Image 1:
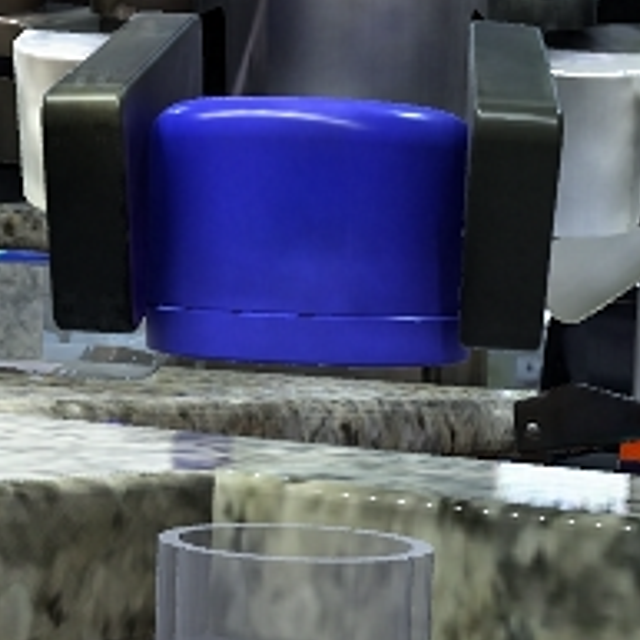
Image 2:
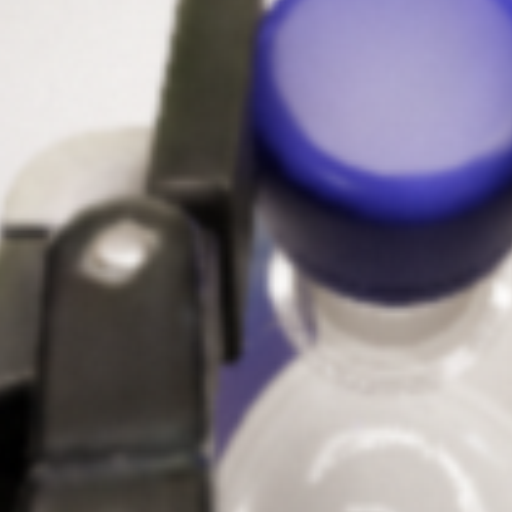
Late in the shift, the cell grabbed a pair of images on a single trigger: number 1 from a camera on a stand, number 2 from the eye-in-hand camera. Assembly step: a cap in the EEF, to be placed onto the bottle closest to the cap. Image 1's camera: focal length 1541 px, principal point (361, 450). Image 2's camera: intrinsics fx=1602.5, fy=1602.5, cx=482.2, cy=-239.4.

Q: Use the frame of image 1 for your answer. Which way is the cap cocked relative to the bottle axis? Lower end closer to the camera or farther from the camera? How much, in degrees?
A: 3.3° farther
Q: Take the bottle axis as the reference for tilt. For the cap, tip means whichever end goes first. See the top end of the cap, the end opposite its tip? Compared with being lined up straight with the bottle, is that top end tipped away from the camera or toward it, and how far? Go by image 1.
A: Toward the camera, 3.3 degrees.
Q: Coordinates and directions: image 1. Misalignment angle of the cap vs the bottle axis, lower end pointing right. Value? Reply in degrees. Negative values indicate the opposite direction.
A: 0.8
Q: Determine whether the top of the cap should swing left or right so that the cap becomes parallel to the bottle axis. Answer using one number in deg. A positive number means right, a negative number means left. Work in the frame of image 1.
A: 0.8
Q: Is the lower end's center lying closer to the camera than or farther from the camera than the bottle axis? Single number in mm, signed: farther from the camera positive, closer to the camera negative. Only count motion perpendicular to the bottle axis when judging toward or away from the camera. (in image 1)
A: 3.0
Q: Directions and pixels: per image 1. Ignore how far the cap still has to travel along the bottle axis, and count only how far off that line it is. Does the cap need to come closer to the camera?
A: Yes.
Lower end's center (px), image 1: (307, 354)
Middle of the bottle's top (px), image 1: (296, 541)
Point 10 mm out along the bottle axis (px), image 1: (301, 432)
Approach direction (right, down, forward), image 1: [-0.05, 1.00, 0.07]
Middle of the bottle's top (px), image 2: (396, 204)
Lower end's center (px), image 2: (397, 168)
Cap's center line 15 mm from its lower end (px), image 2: (400, 98)
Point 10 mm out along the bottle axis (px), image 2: (397, 169)
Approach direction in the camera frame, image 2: [-0.05, 0.61, 0.79]
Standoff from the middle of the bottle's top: 17.0 mm
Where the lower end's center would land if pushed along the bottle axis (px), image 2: (396, 229)
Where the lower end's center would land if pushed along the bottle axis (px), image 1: (299, 537)
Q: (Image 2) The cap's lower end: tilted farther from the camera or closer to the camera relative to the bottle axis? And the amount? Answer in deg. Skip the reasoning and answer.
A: 3.3° closer
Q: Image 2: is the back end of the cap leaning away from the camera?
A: yes
